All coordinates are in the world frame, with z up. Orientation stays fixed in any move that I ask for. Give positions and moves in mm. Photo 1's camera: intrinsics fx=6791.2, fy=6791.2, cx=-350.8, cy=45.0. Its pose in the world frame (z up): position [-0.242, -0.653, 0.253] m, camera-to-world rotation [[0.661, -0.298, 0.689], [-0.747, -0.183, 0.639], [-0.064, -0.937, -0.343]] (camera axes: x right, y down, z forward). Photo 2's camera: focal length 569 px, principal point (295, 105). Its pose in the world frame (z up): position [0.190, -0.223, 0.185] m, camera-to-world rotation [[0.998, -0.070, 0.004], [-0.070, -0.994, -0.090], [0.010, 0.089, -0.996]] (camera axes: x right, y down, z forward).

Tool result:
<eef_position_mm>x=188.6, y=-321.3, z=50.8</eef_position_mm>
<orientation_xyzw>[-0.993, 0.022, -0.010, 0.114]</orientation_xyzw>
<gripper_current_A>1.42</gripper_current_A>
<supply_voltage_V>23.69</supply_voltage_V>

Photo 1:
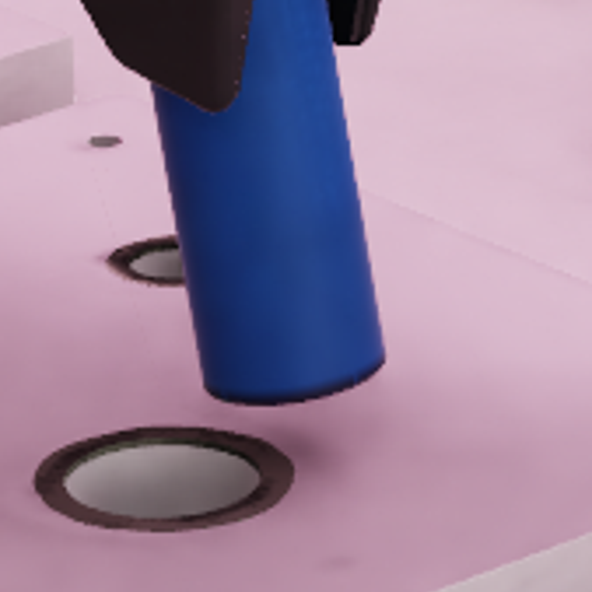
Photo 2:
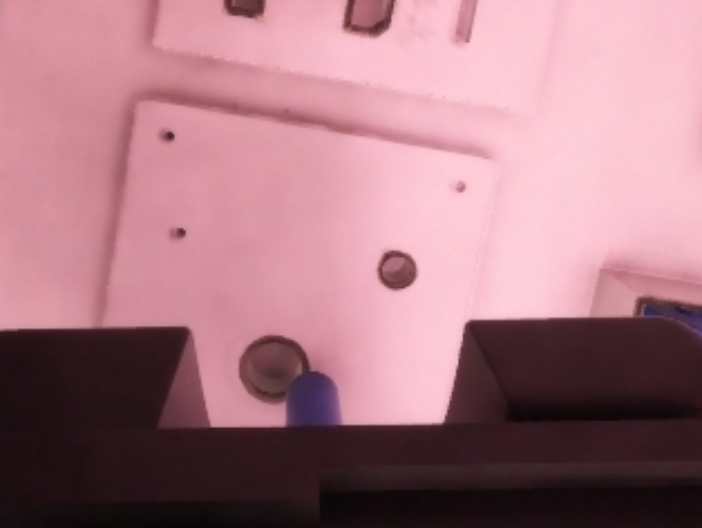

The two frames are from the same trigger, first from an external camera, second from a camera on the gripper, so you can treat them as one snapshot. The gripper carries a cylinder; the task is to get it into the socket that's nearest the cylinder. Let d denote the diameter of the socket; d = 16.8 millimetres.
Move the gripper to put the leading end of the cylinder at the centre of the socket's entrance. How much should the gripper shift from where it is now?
x=-11.3, y=6.1, z=-6.7
